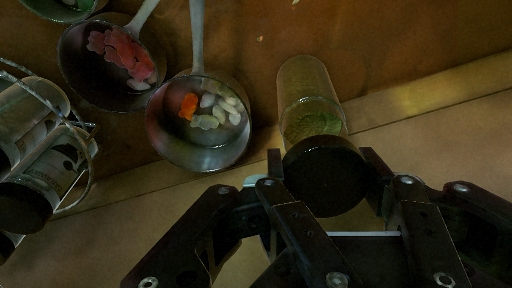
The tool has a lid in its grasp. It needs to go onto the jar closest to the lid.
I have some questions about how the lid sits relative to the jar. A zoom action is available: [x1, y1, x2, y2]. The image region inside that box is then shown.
[230, 50, 410, 230]
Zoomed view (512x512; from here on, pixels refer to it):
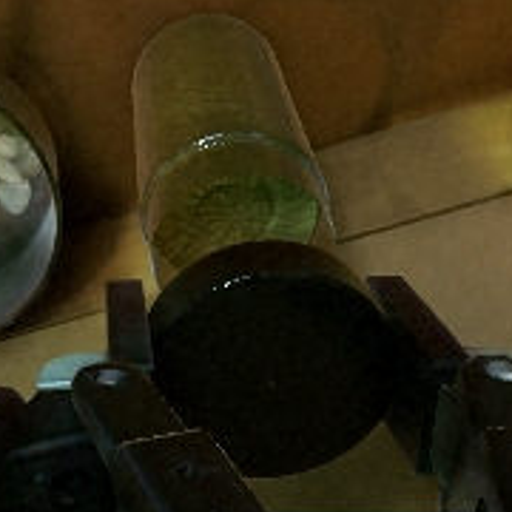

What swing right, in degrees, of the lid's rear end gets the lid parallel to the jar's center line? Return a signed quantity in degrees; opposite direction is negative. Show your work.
Leading end at x=259, y=345
10 mm back along its center line: x=269, y=376
If it were straight, that would be at x=267, y=383
The difference has a component of 3.1 px right
At about 5.69 px/mm, that's 3.1 / 5.69 = 0.5 mm
Its rear end leans asin(0.5 / 10) = 3° that way, so its leading end points left
=> -3

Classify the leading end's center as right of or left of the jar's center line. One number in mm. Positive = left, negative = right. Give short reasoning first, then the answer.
Leading end at x=259, y=345, jar at x=234, y=220
Gap along the axis ≈ 42.5 mm
Pushed straight on, it lands at x=232, y=220
Its miss has a component of 1.2 px left
Scale that way ≈ 4.43 px/mm
Offset = 1.2 / 4.43 = 0.3 mm
=> 0.3

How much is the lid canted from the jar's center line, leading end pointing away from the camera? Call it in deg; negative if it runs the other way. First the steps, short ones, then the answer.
If it were straight, the lid would be seen about 43° from end-on
It's seen about 35° from end-on
Its rear end leans 43 - 35 = 8° closer to the camera, so its leading end points farther from the camera
=> 8

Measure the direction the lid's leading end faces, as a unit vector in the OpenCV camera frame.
[0.02, -0.47, 0.88]
